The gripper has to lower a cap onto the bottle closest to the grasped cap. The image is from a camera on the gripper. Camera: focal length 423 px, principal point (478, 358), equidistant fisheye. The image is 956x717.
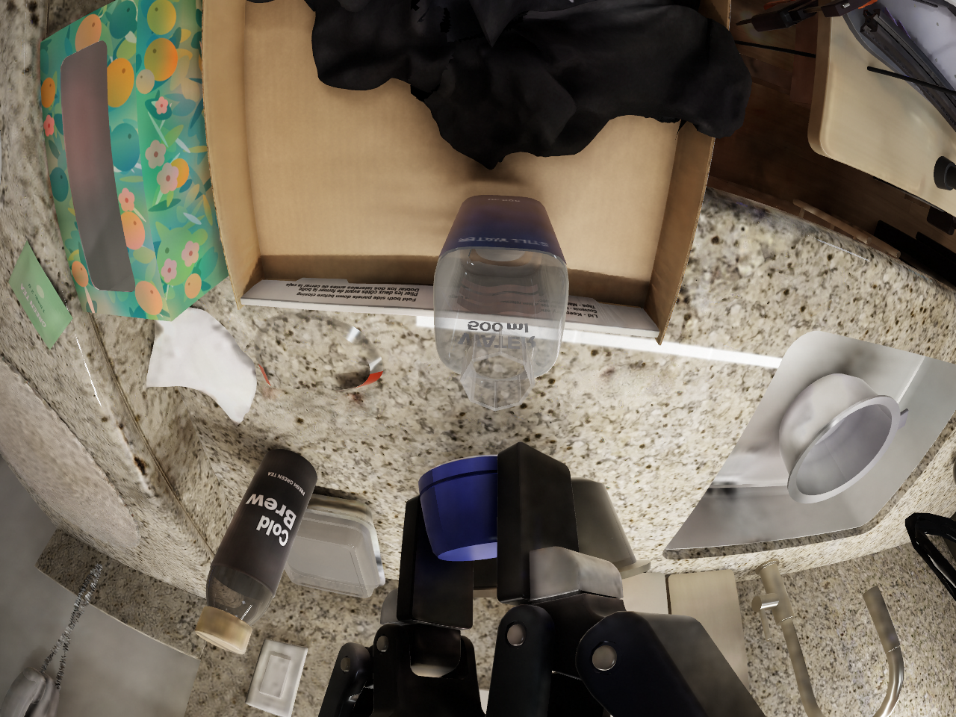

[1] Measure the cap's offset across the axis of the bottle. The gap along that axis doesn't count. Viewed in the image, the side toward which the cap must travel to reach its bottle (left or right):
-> Right

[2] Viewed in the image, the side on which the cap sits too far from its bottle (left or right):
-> Left

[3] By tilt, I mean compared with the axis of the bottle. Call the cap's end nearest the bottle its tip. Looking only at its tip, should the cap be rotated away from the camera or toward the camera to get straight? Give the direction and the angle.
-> Away from the camera, 20°

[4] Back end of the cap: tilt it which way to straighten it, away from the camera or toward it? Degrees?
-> Toward the camera, 20°

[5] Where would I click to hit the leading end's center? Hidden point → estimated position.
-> (474, 475)

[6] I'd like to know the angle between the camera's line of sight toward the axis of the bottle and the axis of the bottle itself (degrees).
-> 37 deg

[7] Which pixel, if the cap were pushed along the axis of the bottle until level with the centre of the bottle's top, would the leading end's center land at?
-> (481, 384)

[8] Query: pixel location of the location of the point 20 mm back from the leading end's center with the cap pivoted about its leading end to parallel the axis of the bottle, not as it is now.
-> (470, 537)

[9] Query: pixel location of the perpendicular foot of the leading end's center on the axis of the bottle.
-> (495, 475)
